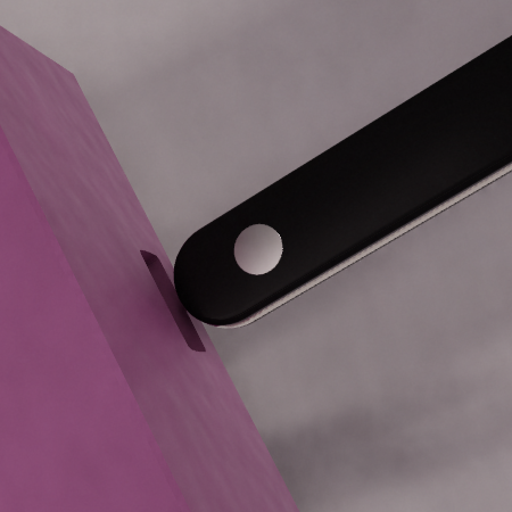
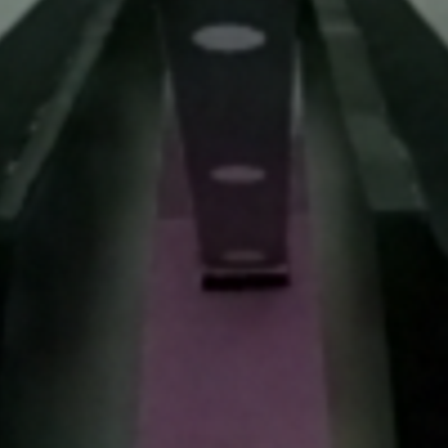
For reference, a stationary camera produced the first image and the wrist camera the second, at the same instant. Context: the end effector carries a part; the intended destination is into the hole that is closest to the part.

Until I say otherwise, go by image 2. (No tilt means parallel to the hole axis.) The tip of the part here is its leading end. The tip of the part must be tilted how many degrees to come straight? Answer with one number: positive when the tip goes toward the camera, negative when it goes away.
+3°
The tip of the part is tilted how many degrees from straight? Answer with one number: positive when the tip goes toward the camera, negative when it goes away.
-3°
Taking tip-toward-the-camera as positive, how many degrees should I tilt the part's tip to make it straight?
3 degrees
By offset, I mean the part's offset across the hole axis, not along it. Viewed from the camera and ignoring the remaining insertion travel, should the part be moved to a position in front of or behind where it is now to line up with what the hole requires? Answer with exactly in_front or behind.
in_front
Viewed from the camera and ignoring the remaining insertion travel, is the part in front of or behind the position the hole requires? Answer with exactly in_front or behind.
behind
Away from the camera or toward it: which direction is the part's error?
Away from the camera.
